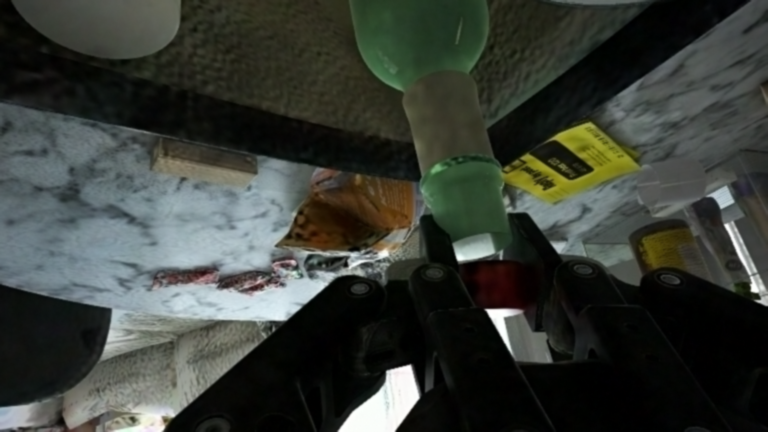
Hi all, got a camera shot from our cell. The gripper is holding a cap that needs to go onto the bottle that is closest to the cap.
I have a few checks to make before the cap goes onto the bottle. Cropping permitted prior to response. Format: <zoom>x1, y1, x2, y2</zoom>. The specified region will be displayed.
<zoom>430, 190, 560, 320</zoom>
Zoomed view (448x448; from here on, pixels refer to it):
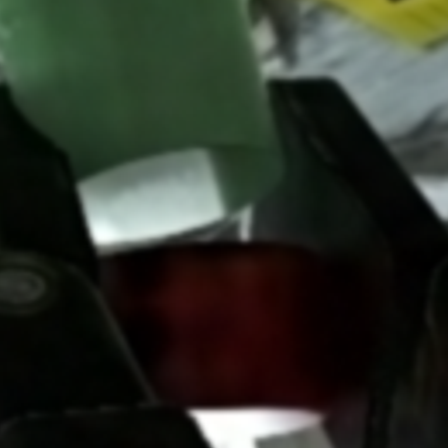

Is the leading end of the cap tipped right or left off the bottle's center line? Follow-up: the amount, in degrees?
right, 7 deg

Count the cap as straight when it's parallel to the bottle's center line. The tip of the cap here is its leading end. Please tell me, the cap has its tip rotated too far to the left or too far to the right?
Too far to the right.
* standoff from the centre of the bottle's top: 6.8 mm

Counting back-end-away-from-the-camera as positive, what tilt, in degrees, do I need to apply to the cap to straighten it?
-4 degrees

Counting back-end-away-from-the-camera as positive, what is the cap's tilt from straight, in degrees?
4 degrees
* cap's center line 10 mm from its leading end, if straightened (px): (206,385)
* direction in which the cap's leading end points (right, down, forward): [-0.05, -0.95, 0.32]
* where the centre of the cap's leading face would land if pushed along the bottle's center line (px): (161,199)
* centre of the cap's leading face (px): (179,272)
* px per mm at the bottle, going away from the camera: 3.8
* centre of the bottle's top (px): (162,197)
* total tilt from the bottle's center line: 8 deg
